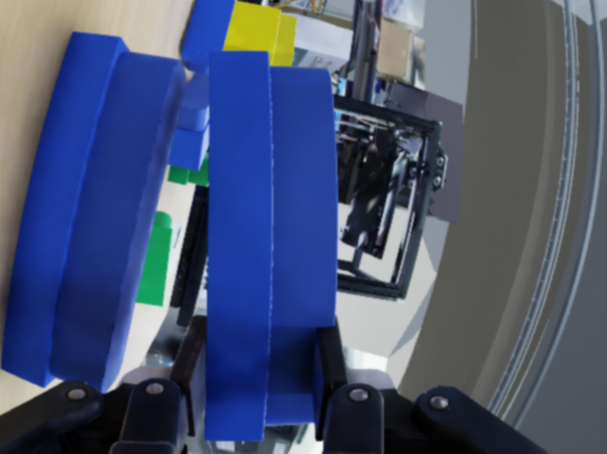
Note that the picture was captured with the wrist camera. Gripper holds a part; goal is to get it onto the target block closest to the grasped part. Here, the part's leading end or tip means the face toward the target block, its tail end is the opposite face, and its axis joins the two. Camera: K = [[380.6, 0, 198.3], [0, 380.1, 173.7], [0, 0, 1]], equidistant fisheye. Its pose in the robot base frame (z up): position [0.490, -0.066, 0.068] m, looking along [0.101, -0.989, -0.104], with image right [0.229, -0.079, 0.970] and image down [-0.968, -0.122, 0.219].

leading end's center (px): (209, 250)
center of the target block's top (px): (143, 233)
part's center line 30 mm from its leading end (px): (298, 249)
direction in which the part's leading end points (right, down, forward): [-1.00, 0.00, 0.07]
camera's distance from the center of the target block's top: 13.3 cm
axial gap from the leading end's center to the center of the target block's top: 23.6 mm
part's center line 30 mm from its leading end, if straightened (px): (296, 269)
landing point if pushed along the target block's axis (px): (141, 233)

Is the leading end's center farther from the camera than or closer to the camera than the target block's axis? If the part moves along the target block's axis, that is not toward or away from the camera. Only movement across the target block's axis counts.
closer

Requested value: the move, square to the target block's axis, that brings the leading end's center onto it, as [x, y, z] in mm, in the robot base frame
[-0.4, -3.1, 0.0]

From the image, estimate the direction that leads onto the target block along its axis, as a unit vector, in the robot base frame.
[0.00, 0.00, -1.00]

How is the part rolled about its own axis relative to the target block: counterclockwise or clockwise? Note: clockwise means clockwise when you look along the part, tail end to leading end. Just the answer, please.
clockwise

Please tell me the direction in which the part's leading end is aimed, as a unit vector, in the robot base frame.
[-0.22, 0.01, -0.98]
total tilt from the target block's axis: 13°
